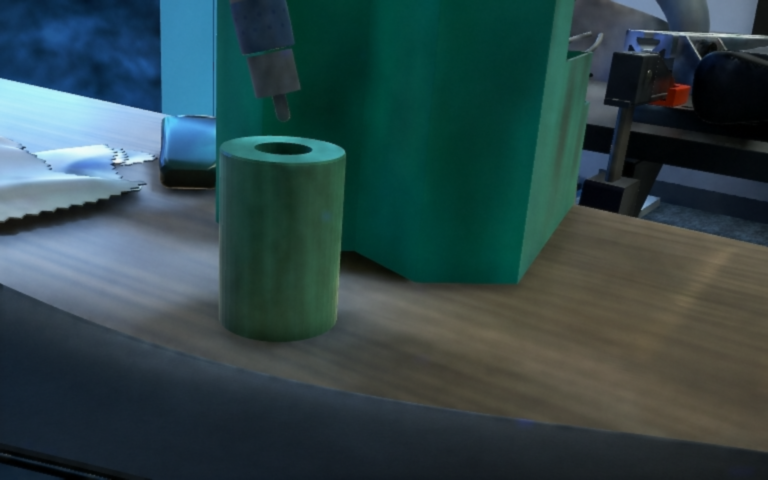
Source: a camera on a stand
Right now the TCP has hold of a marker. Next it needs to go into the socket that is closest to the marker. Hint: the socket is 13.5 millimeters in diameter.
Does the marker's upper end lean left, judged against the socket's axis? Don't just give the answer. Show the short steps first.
Leading end at [284, 121]
20 mm back along its center line: [264, 32]
If it were straight, that would be at [287, 31]
The difference has a component of 23.1 px left
At about 4.59 px/mm, that's 23.1 / 4.59 = 5.0 mm
Its upper end leans asin(5.0 / 20) = 14° that way, so its leading end points right
Final answer: Yes
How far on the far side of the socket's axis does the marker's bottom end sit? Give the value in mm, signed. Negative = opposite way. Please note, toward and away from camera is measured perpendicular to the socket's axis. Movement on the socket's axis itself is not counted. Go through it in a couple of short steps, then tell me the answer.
Leading end at [284, 121], socket at [283, 148]
Gap along the axis ≈ 6.5 mm
Pushed straight in, it lands at [283, 149]
Its miss has a component of 1.5 px toward the camera
Scale that way ≈ 0.92 px/mm
Offset = 1.5 / 0.92 = 1.6 mm
Final answer: -1.6
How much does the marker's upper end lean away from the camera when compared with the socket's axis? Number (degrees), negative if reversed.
5
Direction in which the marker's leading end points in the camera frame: [0.19, 0.95, 0.25]
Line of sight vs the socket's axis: 78°
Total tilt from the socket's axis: 16°
